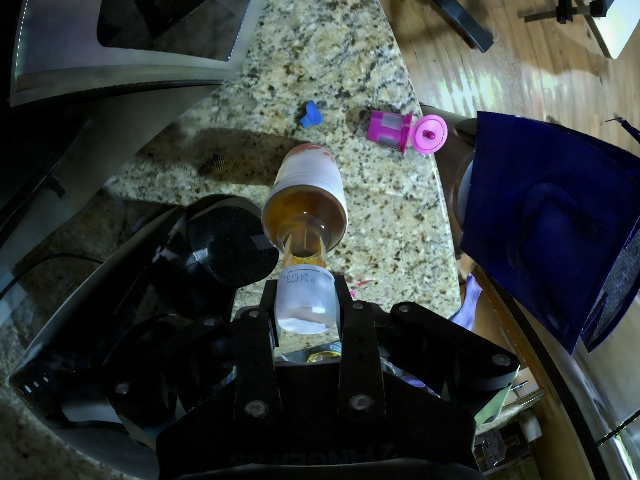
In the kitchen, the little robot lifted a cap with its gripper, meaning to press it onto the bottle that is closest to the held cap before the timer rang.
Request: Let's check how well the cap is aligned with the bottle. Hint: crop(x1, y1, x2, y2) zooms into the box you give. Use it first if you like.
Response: crop(250, 220, 360, 330)
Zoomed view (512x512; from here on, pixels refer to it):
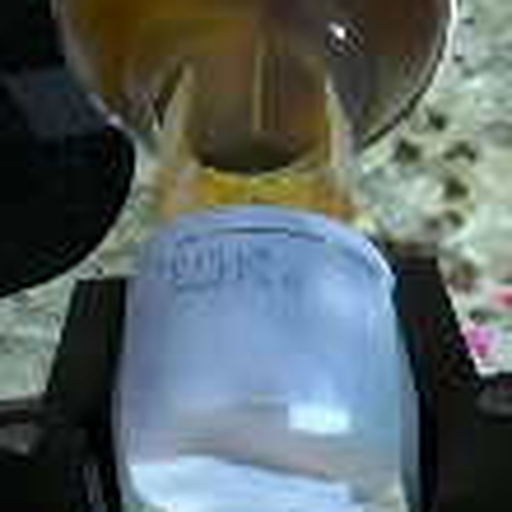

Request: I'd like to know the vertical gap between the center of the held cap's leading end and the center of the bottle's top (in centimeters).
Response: 1.6 cm

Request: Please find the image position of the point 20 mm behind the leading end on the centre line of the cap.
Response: x=256, y=439

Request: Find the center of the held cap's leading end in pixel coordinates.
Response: x=260, y=287

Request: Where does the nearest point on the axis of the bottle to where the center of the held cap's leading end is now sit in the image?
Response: x=247, y=297

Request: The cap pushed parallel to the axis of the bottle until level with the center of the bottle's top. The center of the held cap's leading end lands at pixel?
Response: x=264, y=206

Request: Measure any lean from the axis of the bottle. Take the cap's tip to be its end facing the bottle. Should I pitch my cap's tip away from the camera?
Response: Yes.

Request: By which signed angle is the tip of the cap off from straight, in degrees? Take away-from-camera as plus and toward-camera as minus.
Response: -15.3°

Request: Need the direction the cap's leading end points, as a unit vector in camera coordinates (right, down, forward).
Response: [-0.01, -0.72, 0.69]

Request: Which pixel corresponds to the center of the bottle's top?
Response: x=252, y=216
